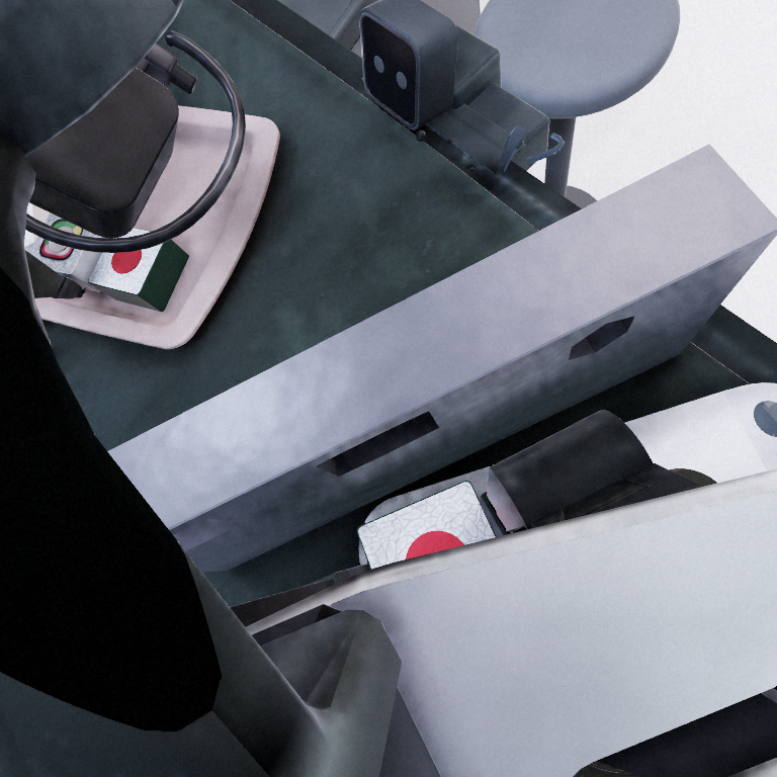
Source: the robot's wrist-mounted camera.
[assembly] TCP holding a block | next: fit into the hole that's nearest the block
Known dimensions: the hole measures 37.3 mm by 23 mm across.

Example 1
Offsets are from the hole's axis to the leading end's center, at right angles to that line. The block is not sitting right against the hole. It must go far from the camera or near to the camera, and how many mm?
Near to the camera, by 6.4 mm.

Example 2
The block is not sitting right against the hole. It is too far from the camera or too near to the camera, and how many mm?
Too far from the camera, by 6.4 mm.

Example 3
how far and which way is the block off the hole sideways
2.3 mm right

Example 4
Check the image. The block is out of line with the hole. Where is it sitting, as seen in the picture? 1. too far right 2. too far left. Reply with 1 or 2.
1

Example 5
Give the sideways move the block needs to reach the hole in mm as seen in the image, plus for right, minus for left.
-2.3 mm
